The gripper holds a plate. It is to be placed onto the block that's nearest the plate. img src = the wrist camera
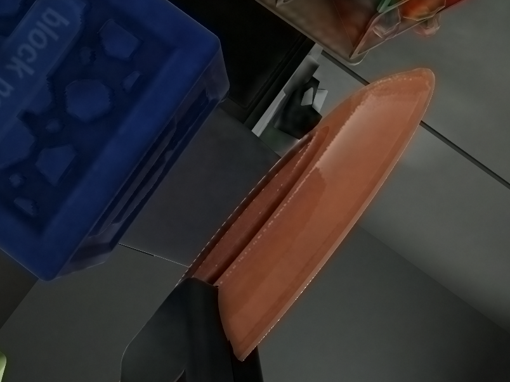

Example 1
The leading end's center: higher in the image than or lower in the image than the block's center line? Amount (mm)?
1 mm higher

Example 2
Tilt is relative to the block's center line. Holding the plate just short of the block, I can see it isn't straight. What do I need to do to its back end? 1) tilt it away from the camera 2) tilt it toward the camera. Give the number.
2

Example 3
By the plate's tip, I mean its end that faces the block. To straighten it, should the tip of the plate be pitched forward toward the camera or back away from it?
The tip should be pitched back away from the camera.

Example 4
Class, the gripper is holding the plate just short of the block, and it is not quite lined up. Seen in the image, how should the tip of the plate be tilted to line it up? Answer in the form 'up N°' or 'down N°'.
down 4°

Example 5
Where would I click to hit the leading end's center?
(234, 224)

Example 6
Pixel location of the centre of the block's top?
(155, 170)

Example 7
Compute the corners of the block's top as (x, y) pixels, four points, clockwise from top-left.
(225, 44), (234, 85), (102, 266), (46, 288)

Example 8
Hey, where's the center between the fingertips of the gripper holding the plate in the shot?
(183, 327)

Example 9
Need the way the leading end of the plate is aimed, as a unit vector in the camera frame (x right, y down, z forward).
[-0.76, -0.64, 0.00]

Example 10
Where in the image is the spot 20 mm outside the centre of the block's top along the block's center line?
(233, 227)

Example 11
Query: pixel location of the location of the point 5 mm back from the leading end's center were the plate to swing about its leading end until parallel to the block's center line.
(254, 239)

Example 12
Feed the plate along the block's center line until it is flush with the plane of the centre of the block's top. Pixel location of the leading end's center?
(155, 167)
